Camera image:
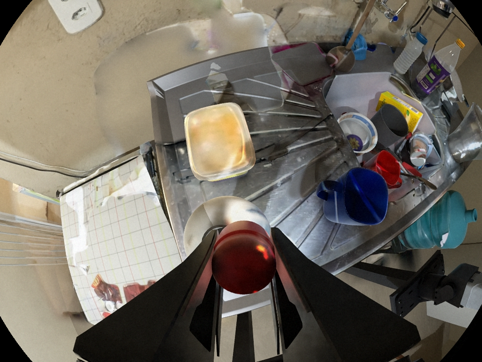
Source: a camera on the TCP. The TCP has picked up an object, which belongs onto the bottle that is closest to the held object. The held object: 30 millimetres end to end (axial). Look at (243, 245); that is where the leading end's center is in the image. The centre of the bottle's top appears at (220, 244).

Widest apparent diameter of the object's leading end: 53 px
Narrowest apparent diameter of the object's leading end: 49 px
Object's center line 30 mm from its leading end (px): (243, 269)
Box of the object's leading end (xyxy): [217, 219, 270, 269]
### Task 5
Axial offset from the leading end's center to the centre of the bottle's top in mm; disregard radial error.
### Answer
Can't tell exactly from nearly end-on: roughly 0 to 9 mm. A look from the side would settle it.
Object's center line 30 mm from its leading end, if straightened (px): (243, 252)
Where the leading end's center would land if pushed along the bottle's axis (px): (243, 244)
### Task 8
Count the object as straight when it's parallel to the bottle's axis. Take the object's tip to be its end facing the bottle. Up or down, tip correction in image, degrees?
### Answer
Down 13.8°
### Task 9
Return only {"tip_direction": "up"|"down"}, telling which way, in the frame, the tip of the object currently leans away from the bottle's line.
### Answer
{"tip_direction": "up"}
